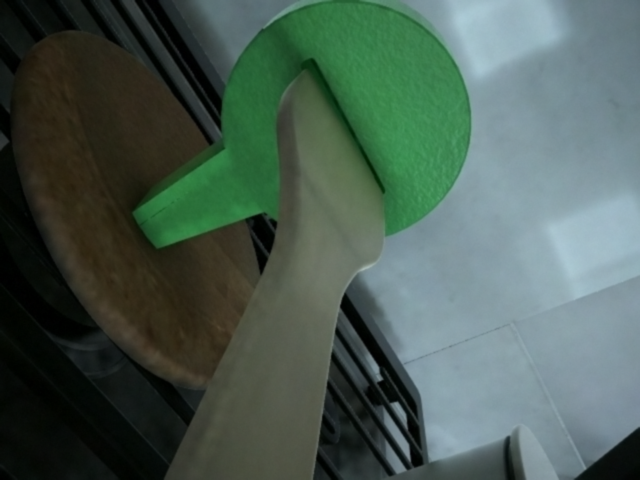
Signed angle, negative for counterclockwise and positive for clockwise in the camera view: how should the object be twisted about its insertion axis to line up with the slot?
3°
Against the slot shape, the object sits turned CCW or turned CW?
CCW
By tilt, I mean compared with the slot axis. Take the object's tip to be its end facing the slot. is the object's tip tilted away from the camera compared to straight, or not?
yes
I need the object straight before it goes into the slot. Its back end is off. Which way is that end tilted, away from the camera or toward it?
Toward the camera.
